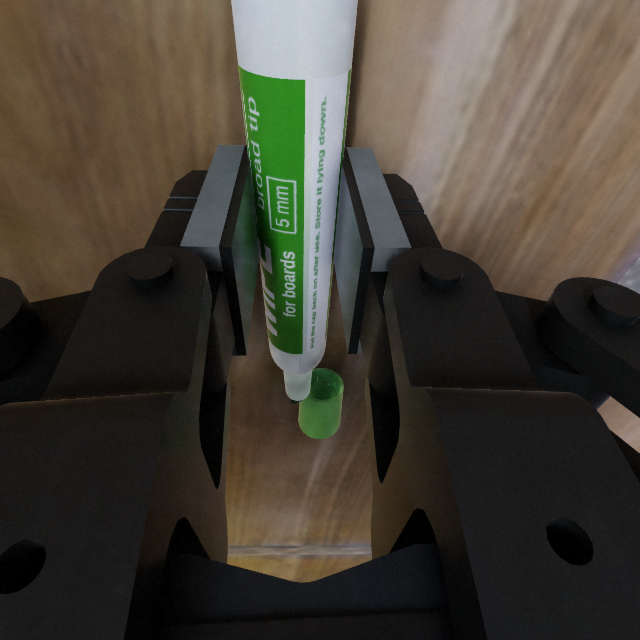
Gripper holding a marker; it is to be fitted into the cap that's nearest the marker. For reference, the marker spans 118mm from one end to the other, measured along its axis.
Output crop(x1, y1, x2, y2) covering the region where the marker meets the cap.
crop(220, 320, 380, 480)
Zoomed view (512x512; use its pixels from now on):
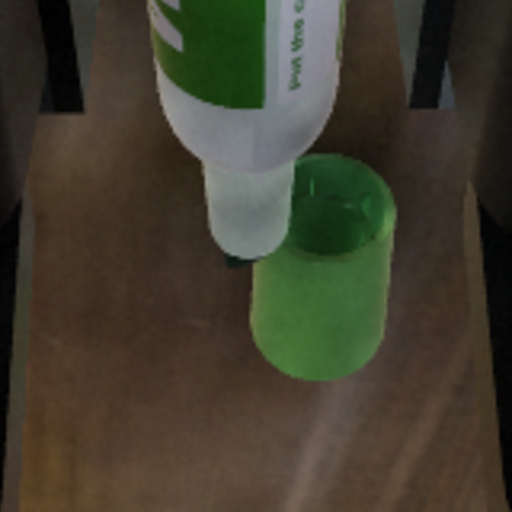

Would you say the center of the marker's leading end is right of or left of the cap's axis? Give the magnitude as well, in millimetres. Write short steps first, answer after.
Leading end at (241, 263), cap at (326, 206)
Gap along the axis ≈ 2.0 mm
Pushed straight in, it lands at (241, 274)
Its miss has a component of 82.7 px left
Scale that way ≈ 9.04 px/mm
Offset = 82.7 / 9.04 = 9.1 mm
Answer: left, 9.1 mm

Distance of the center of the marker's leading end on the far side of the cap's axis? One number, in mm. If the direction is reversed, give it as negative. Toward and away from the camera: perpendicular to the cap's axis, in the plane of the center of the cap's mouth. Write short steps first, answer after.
Leading end at (241, 263), cap at (326, 206)
Gap along the axis ≈ 2.0 mm
Pushed straight in, it lands at (241, 274)
Its miss has a component of 71.3 px toward the camera
Scale that way ≈ 7.5 px/mm
Offset = 71.3 / 7.5 = 9.5 mm
Answer: -9.5

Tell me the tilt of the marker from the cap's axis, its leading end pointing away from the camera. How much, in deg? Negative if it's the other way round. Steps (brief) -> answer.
If it were straight, the marker would be seen about 34° from end-on
It's seen about 32° from end-on
Its rear end leans 34 - 32 = 2° toward the camera, so its leading end points away from the camera
Answer: 2

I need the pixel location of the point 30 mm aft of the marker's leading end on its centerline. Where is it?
(238, 83)

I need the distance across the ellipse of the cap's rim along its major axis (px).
119 px

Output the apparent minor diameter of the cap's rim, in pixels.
96 px

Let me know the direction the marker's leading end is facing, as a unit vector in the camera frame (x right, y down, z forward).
[-0.04, 0.69, 0.72]

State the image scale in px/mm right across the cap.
8.8

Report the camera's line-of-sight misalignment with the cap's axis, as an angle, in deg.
37 deg

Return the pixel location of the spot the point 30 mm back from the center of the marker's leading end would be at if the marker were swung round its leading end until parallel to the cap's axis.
(241, 71)
